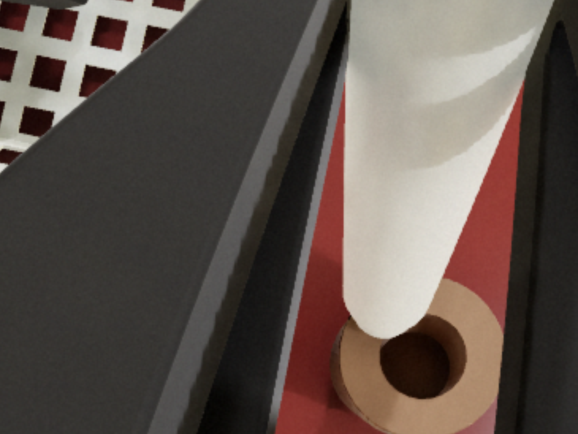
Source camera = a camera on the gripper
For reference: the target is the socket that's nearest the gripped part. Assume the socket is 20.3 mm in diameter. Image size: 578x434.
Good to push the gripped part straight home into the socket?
No. Swing the gripped part's back end 6 deg toward the bottom of the picture, pivoting on its leading end. Shift the gripped part 9.3 mm to the right and 11.2 mm toward the bottom of the picture. Then push it straight in.
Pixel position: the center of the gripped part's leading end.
(383, 307)
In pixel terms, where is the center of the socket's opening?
(423, 356)
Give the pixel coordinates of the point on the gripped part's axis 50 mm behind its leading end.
(399, 233)
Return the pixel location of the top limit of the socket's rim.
(423, 313)
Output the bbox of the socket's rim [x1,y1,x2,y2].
[379, 313, 466, 399]
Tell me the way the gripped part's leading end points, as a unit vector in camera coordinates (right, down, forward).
[-0.08, 0.53, 0.85]
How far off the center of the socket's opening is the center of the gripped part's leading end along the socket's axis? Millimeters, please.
Hard to tell when looking along the axis: probably 0 to 16 mm. A look from the side would settle it.
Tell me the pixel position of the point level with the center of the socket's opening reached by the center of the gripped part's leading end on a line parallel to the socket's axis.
(383, 309)
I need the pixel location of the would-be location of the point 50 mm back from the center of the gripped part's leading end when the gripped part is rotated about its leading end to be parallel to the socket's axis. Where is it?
(394, 261)
